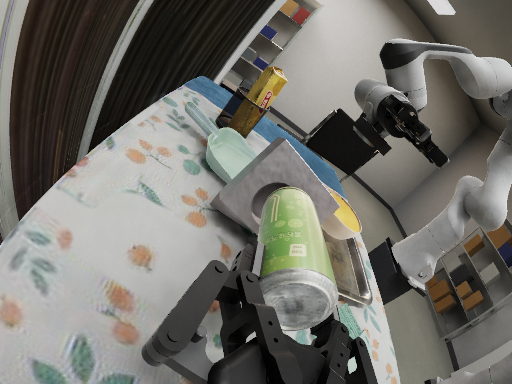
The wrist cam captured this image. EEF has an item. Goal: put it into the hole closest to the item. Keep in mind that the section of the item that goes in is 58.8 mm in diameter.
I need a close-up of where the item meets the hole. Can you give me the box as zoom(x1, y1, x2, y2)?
zoom(220, 160, 430, 370)
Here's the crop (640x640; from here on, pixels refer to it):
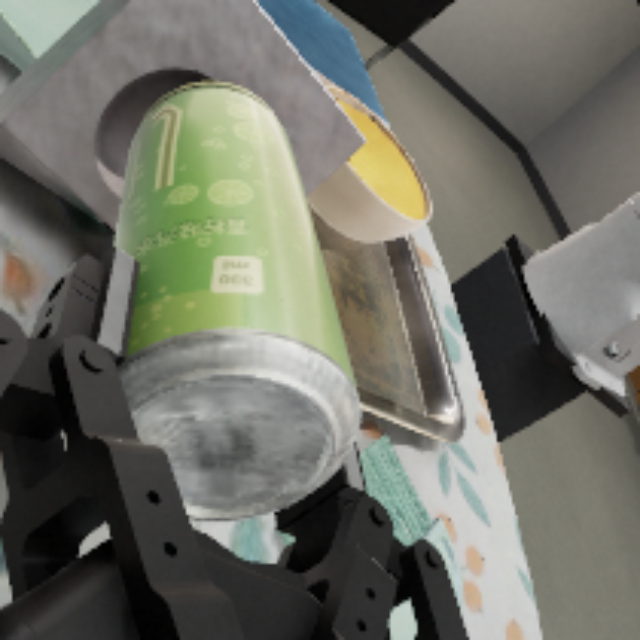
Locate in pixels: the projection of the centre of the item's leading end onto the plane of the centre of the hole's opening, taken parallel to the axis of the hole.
[194, 132]
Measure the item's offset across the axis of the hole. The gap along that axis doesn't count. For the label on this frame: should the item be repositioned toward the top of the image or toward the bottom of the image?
Bottom
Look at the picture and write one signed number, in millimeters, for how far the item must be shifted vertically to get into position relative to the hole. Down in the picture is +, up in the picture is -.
+3.7 mm
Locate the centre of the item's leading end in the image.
[209, 152]
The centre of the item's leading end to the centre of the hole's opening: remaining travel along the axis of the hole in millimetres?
Can't tell exactly from this far: about 0 to 27 mm. A closer look would help.
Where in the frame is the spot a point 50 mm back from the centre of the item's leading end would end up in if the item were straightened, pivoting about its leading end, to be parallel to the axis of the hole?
[253, 211]
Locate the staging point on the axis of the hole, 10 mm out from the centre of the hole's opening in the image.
[176, 151]
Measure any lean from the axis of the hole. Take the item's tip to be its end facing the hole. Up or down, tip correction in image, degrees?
Down 3°
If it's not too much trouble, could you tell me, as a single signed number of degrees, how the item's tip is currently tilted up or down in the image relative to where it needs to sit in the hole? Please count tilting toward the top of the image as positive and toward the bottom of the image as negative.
+3°
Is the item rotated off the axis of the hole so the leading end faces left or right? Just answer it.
Right
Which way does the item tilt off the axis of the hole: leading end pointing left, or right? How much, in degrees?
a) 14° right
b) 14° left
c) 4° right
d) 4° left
a
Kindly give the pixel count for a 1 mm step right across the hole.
2.5
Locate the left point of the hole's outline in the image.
[94, 146]
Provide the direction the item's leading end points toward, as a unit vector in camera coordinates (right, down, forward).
[0.10, -0.36, 0.93]
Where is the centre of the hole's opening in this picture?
[170, 142]
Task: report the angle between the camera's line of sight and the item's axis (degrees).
25°
